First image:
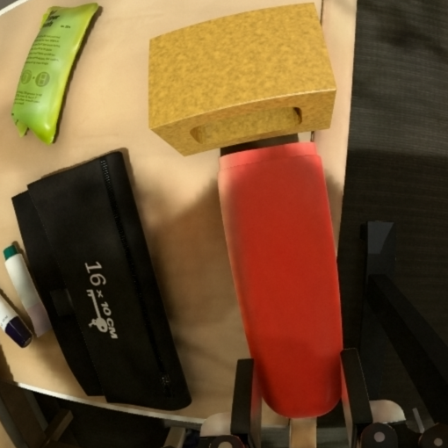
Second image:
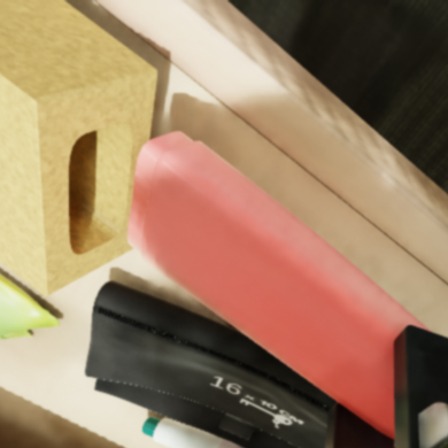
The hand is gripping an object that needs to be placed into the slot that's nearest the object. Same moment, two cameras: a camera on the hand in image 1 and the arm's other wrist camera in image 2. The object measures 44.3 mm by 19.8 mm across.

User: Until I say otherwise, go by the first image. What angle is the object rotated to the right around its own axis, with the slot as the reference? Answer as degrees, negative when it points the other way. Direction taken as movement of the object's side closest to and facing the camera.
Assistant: +1

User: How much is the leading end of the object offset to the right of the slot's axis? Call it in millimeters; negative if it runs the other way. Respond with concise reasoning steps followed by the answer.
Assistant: Leading end at x=267, y=154, slot at x=246, y=125
Gap along the axis ≈ 11.8 mm
Pushed straight in, it lands at x=263, y=130
Its miss has a component of 16.4 px to the right
Scale that way ≈ 2.35 px/mm
Offset = 16.4 / 2.35 = 7.0 mm
=> +7.0

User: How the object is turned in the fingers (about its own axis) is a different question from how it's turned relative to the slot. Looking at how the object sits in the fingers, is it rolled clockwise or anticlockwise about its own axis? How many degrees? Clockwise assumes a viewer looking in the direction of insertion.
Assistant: Anticlockwise, 1°

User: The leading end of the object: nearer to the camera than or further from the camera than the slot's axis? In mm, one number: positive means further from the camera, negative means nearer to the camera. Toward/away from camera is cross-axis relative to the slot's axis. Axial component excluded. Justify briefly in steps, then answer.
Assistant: The first image: leading end at x=267, y=154, slot at x=246, y=125
The second image: leading end at x=153, y=191, slot at x=100, y=193
Let g be the gap along the axis, d the offset away from the first image's camera, and s the offset to the right in the first image
s ≈ 7.0 mm
In the first image it looks 13.9 mm out along the axis: 0.9 g + 0.44 d - 0.01 s = 13.9
In the second image it looks -10.3 mm across the axis (down is positive): -0.71 d - 0.71 s = -10.3
Solving: g = 11.9 mm, d = 7.5 mm
=> +7.5
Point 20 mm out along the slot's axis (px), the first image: x=252, y=168
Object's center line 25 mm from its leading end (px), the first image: x=275, y=209
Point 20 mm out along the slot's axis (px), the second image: x=152, y=232
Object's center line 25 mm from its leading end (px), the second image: x=217, y=240
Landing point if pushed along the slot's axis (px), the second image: x=123, y=168

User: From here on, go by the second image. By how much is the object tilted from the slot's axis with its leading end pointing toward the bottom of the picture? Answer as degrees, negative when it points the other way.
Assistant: -1

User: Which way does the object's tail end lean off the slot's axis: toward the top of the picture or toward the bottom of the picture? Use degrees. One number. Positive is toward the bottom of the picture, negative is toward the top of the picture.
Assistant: +1
